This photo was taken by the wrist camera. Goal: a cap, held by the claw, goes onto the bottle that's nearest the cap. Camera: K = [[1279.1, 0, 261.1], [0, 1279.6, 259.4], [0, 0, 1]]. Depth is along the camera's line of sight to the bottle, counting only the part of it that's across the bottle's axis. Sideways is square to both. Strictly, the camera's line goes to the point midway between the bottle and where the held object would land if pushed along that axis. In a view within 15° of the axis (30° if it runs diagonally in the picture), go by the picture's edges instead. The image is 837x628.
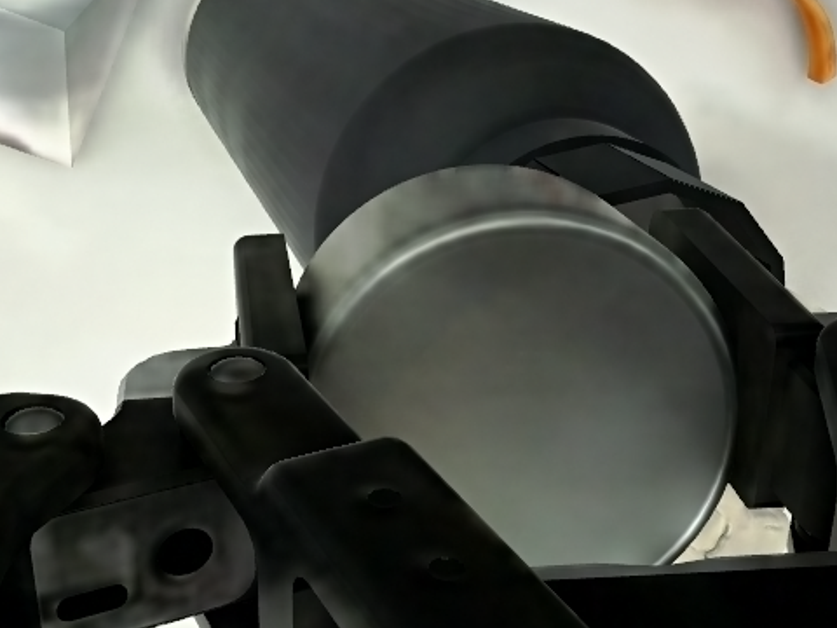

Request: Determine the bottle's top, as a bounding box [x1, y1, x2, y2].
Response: [498, 181, 787, 469]
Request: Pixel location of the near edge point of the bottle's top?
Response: [545, 234]
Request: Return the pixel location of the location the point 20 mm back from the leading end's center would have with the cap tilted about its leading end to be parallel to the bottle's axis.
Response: [538, 427]
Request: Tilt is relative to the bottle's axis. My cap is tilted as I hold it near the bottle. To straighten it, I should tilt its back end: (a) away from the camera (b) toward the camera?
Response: a
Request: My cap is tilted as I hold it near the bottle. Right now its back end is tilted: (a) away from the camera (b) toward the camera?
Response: b
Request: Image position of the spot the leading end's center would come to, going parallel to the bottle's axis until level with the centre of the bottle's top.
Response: [442, 319]
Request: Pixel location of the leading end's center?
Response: [478, 359]
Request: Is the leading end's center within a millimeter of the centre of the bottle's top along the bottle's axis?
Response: No
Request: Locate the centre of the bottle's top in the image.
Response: [645, 330]
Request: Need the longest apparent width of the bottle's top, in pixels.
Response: 311 px
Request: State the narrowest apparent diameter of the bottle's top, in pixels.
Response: 262 px
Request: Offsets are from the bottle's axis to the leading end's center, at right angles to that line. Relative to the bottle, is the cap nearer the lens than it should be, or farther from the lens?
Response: Nearer
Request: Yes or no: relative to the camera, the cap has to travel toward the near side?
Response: No
